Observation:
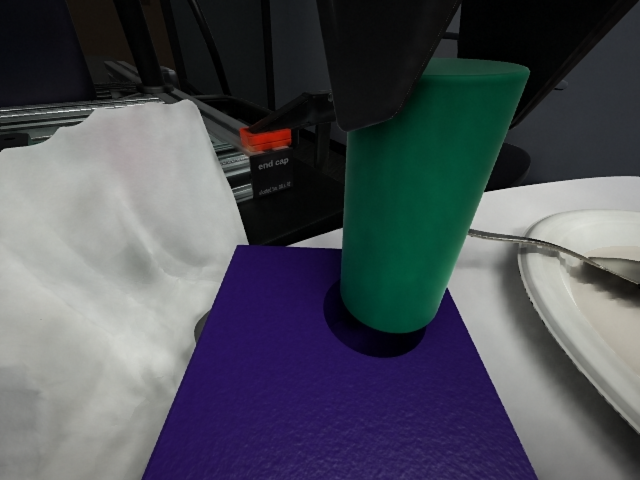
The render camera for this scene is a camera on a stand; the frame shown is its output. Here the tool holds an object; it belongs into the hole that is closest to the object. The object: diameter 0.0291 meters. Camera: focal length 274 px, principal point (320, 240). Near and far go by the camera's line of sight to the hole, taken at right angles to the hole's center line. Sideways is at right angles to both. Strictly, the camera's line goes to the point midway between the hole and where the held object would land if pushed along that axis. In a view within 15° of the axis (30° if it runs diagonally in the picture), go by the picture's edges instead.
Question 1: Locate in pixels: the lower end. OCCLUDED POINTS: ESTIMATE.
(387, 292)
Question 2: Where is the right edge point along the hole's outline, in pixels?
(427, 325)
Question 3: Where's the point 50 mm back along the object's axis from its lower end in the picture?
(423, 116)
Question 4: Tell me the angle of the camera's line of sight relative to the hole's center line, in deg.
40°
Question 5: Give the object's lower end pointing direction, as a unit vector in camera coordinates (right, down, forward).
[0.01, 0.79, 0.61]
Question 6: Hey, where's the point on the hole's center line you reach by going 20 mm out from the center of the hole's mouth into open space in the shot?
(386, 257)
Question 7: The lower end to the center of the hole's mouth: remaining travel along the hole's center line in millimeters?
1.5 mm
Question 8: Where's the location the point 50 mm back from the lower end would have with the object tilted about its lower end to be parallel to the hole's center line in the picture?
(437, 116)
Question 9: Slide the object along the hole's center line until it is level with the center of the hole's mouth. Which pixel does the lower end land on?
(386, 295)
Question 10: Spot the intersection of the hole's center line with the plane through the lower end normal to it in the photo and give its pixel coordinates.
(374, 305)
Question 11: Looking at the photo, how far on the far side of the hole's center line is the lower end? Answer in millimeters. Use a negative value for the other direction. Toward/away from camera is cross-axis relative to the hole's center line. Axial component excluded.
6.5
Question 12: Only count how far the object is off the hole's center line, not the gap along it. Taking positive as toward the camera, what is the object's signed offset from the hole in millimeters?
-6.5 mm
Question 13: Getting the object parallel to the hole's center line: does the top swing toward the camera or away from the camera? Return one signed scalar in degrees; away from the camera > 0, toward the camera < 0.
1
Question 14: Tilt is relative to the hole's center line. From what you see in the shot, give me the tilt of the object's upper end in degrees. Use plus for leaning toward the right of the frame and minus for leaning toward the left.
-3°
